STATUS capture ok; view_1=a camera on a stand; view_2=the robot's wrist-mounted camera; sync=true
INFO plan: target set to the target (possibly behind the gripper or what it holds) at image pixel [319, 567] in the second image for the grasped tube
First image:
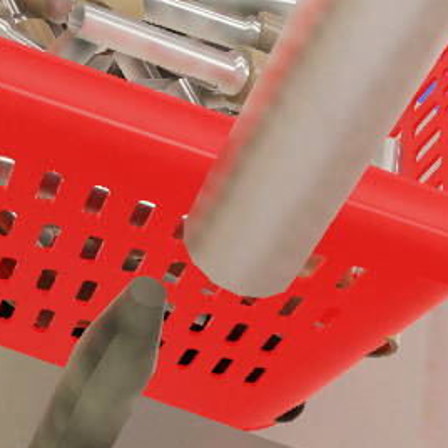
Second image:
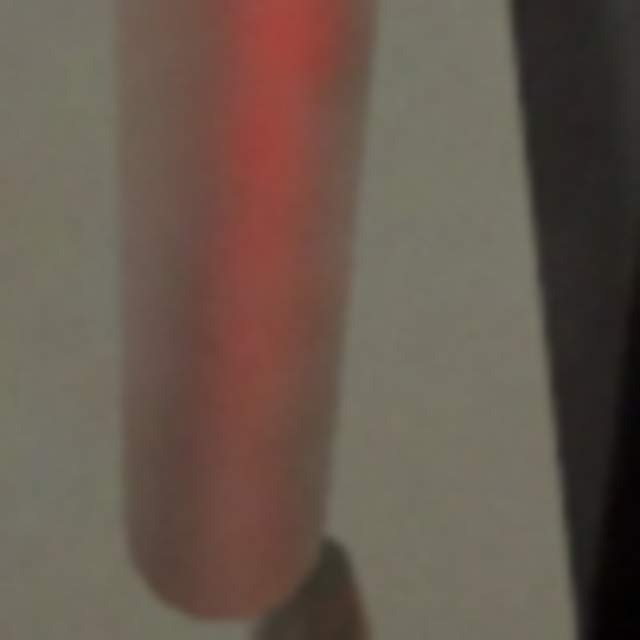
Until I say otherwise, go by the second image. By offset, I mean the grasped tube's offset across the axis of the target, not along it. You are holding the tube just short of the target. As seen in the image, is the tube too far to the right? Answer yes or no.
No
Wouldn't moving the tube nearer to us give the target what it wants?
No
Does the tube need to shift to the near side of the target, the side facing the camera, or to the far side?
far
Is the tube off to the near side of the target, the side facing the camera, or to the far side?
near
